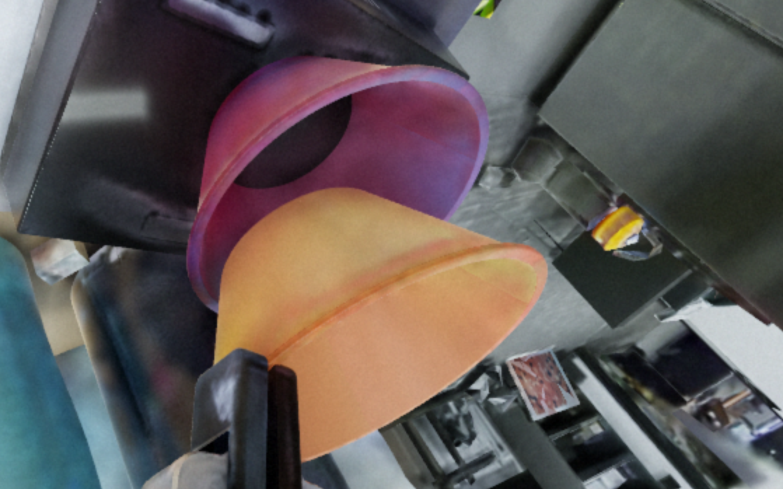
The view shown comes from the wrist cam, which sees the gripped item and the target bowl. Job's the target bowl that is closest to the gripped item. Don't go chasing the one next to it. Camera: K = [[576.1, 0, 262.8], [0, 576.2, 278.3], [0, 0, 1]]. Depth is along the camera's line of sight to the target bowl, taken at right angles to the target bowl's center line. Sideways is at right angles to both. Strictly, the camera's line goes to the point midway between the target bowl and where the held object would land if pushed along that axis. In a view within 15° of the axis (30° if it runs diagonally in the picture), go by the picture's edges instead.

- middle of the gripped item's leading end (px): (300, 249)
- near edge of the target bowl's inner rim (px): (291, 125)
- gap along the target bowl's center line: 1.1 mm
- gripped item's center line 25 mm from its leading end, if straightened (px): (332, 301)
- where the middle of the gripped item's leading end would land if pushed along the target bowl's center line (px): (298, 247)
